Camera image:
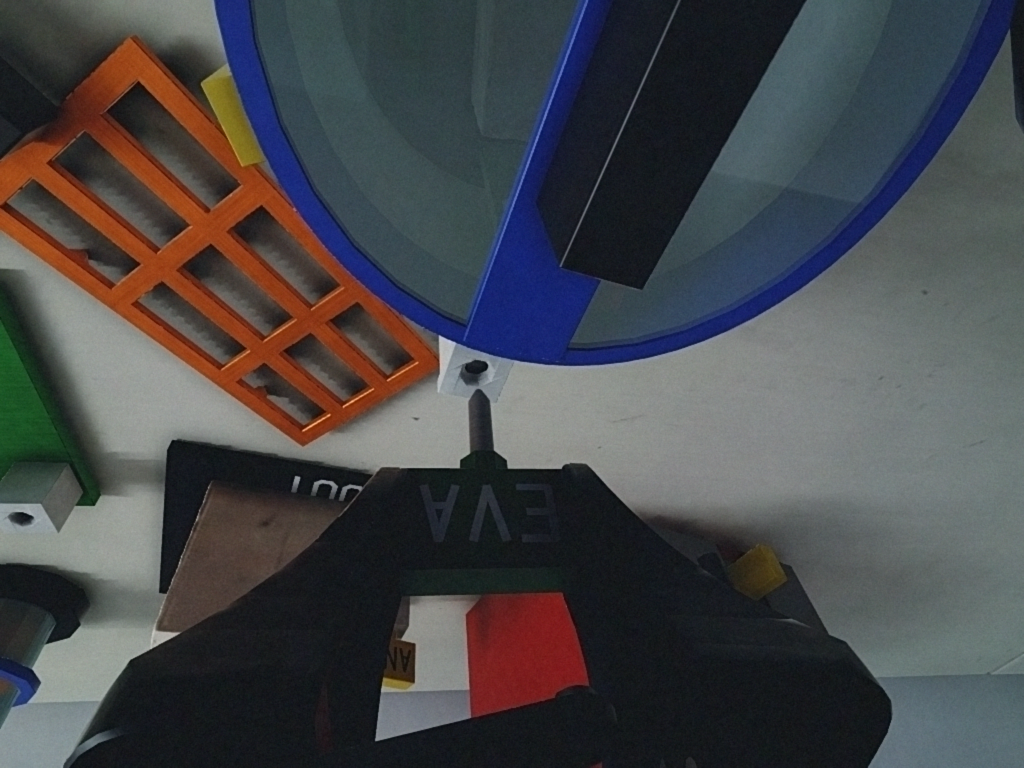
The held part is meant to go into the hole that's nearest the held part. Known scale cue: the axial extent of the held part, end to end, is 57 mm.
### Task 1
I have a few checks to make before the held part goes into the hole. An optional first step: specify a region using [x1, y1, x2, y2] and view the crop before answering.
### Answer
[410, 340, 550, 480]
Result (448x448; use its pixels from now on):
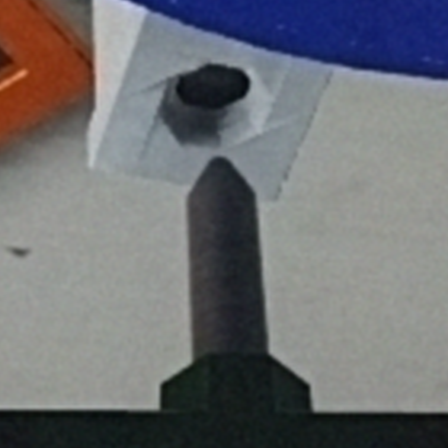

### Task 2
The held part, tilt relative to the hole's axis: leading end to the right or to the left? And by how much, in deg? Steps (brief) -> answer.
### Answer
Leading end at (219, 164)
30 mm back along its center line: (235, 433)
If it were straight, that would be at (247, 433)
The difference has a component of 12.3 px to the left
At about 13.78 px/mm, that's 12.3 / 13.78 = 0.9 mm
Its tail end leans asin(0.9 / 30) = 2° that way, so its leading end points to the right
So: 2° right
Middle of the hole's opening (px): (216, 105)
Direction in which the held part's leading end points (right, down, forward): [-0.08, -0.64, 0.76]
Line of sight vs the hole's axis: 39°
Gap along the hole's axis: 7.4 mm
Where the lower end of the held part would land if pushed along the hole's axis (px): (213, 109)
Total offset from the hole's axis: 0.5 mm
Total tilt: 2°
